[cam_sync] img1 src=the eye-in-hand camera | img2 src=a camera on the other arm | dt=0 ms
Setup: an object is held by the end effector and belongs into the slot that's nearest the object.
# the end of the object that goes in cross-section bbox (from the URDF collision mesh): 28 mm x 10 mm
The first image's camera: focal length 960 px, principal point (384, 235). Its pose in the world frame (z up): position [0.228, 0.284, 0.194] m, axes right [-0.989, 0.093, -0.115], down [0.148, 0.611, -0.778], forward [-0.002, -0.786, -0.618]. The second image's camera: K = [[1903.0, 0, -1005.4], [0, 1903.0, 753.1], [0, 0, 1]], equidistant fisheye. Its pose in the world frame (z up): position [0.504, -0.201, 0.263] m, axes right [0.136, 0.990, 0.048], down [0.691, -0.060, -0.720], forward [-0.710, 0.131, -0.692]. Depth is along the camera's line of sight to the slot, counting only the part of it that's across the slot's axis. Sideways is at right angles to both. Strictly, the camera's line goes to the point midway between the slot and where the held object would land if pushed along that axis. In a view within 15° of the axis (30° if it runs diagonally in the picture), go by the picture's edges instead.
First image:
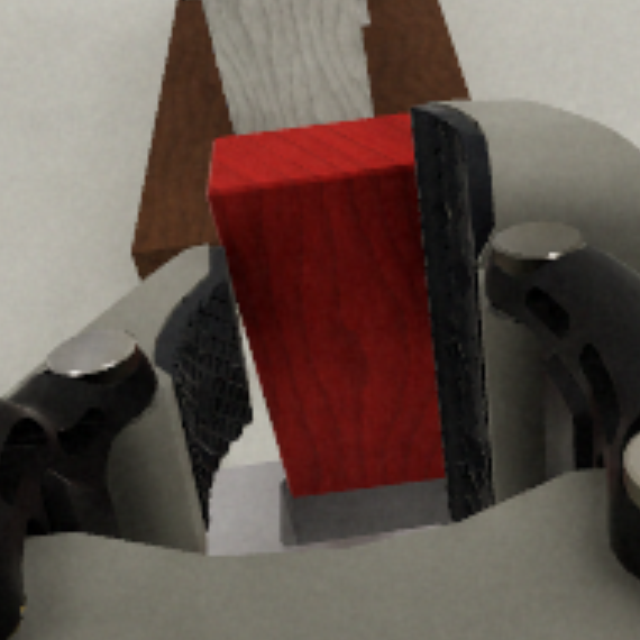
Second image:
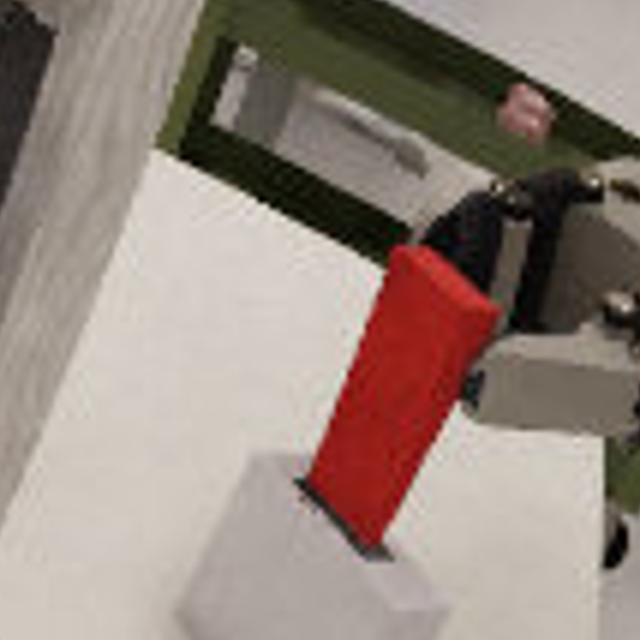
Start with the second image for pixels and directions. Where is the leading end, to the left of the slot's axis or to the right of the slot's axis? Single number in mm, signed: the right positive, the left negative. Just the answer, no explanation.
-1.8
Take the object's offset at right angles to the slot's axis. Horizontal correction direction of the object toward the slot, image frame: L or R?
R
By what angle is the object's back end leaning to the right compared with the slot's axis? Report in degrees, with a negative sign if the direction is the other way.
-1
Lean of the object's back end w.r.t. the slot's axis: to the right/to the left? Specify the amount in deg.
Left, 1°
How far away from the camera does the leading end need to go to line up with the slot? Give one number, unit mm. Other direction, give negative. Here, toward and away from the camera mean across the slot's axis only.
2.1
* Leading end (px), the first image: (370, 478)
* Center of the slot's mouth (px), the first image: (372, 498)
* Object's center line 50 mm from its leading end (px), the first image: (331, 255)
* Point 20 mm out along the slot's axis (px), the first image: (356, 423)
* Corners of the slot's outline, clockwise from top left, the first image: (280, 479), (457, 452), (470, 519), (280, 548)
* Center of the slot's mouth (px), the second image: (345, 519)
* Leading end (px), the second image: (341, 512)
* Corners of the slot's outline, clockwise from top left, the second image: (291, 478), (327, 479), (400, 560), (364, 561)
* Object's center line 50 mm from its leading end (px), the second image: (420, 341)
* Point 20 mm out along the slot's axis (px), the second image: (378, 454)
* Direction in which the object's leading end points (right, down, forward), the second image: [-0.02, 0.73, 0.69]
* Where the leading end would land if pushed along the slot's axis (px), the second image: (338, 518)
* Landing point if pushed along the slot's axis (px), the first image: (372, 485)
